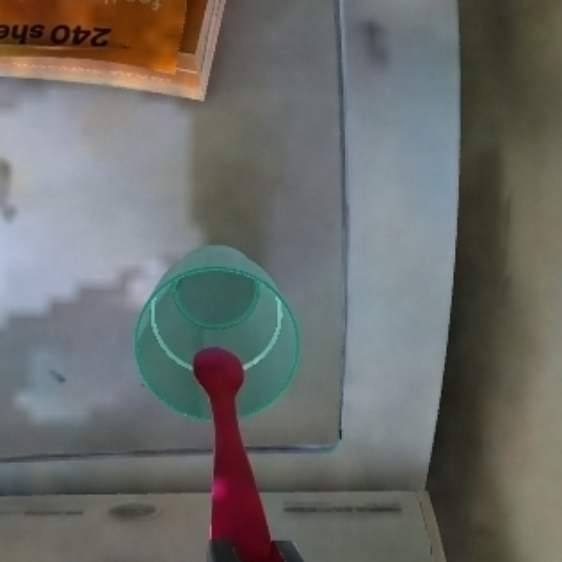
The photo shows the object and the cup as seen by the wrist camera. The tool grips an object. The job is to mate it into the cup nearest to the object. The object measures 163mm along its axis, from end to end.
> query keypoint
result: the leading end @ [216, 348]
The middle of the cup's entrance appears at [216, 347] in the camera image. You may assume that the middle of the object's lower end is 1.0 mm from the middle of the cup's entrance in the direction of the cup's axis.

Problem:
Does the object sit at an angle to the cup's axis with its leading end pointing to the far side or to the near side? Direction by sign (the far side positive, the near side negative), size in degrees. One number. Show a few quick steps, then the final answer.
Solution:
Leading end at [216, 348]
50 mm back along its center line: [223, 397]
If it were straight, that would be at [216, 385]
The difference has a component of 12.1 px to the far side
At about 2.07 px/mm, that's 12.1 / 2.07 = 5.8 mm
Its rear end leans asin(5.8 / 50) = 7° that way, so its leading end points to the near side
=> -7
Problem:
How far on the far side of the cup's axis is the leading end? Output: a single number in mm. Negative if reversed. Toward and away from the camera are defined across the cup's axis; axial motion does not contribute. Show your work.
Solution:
Leading end at [216, 348], cup at [216, 347]
Gap along the axis ≈ 1.0 mm
Pushed straight in, it lands at [216, 347]
Its miss has a component of 0.1 px to the near side
Scale that way ≈ 1.81 px/mm
Offset = 0.1 / 1.81 = 0.1 mm
=> -0.1
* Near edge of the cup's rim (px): [216, 270]
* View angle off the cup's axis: 19 degrees
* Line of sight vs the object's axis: 26 degrees
